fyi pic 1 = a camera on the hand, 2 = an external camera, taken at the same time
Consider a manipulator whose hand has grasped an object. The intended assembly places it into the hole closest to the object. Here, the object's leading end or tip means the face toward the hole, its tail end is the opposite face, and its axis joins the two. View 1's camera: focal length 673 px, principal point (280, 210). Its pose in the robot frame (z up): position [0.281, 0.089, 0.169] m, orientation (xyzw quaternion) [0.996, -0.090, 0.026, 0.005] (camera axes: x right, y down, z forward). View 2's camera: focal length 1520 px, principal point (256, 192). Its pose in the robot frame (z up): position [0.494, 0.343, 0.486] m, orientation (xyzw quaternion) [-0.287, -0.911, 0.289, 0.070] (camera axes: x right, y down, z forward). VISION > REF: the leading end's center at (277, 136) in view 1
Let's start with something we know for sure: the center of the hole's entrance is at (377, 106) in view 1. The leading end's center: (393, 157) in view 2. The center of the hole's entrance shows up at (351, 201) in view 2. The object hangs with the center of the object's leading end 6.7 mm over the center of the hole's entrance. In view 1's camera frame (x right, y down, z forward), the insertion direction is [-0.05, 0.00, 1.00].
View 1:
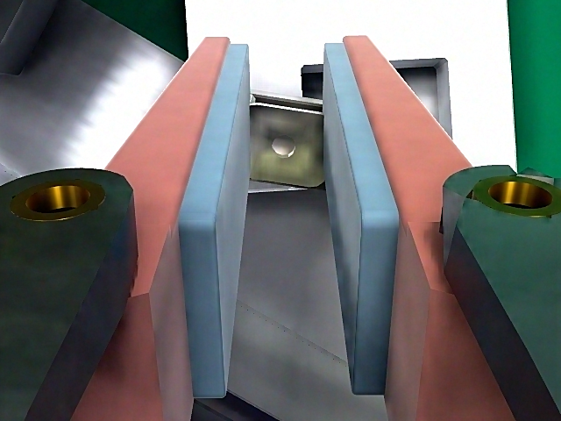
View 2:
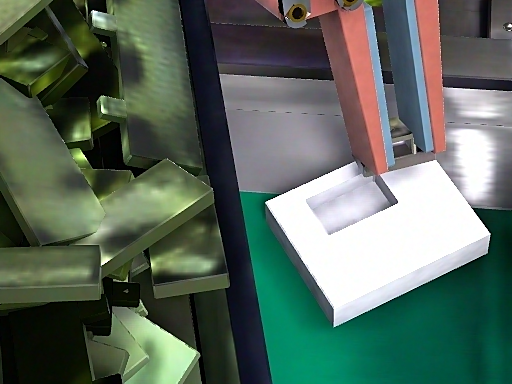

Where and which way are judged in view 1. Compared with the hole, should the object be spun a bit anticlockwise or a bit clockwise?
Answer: anticlockwise
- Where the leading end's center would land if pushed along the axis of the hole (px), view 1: (275, 139)
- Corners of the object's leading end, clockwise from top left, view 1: (208, 82), (357, 105), (342, 186), (199, 165)
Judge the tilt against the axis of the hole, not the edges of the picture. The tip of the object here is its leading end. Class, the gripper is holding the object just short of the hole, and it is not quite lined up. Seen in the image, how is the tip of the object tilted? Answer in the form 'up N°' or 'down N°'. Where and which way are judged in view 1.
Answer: up 19°
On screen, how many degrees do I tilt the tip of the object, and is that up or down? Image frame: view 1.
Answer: 19°, down
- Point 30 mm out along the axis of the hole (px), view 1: (417, 75)
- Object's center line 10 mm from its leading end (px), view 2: (391, 134)
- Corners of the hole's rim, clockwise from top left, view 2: (304, 199), (374, 167), (399, 202), (328, 235)
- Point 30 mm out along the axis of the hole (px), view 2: (353, 151)
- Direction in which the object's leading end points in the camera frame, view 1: [0.01, -0.33, 0.95]
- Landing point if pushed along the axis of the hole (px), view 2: (393, 168)
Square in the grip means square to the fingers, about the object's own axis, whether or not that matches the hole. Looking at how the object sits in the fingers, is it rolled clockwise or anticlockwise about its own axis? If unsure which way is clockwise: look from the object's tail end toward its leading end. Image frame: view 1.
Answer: Clockwise
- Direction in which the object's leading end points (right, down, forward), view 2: [0.12, 0.79, 0.60]
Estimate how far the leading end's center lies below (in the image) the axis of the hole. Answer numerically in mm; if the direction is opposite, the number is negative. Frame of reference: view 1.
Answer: 6.6
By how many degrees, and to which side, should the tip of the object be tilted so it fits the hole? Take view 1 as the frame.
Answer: 3° to the left
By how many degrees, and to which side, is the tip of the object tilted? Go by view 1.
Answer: 3° to the right
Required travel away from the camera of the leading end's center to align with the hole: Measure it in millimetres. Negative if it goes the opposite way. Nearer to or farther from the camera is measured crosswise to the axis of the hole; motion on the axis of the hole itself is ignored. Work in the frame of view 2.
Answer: -15.2
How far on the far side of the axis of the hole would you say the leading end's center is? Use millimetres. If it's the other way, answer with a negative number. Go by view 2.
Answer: 15.2
